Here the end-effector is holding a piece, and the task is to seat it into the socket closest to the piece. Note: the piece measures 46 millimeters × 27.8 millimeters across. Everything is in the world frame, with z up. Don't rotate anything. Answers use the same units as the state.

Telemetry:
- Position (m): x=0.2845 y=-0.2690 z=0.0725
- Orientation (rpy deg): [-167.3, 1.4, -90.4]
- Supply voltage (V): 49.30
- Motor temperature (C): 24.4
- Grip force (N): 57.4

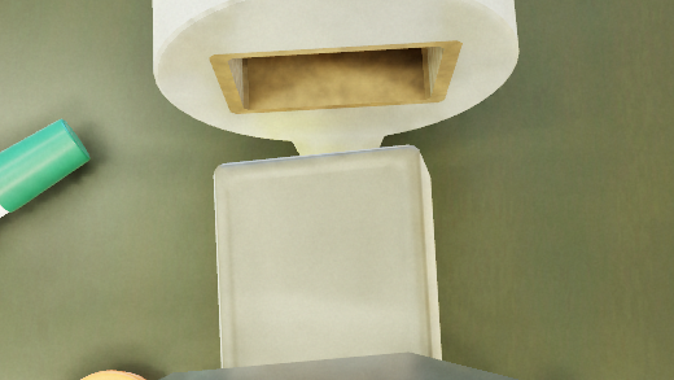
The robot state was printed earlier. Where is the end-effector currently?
x=0.2845 y=-0.2690 z=0.0725
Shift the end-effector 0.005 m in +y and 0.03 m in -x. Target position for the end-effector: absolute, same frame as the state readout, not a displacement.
x=0.2545 y=-0.2640 z=0.0725
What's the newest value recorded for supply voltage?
49.30 V
